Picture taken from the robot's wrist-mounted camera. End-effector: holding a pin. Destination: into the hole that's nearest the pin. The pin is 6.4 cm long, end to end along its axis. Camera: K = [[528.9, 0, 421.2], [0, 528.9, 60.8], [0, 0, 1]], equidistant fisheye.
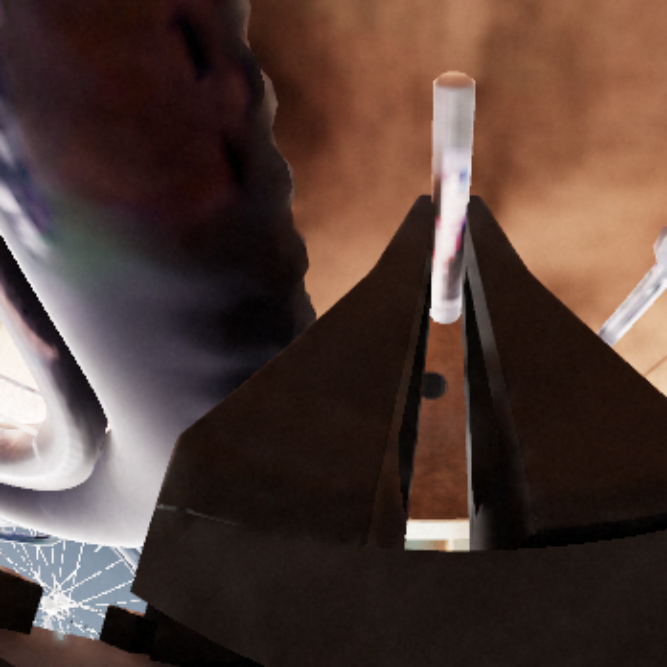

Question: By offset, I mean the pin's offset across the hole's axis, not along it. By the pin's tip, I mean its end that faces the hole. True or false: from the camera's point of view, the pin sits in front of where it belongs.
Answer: False

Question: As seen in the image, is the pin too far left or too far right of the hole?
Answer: Too far right

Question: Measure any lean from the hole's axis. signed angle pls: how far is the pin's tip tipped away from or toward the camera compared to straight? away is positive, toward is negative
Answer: -8°

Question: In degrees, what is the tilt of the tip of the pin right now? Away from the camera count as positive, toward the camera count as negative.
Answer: -8°

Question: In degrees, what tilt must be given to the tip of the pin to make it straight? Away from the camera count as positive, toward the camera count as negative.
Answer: +8°
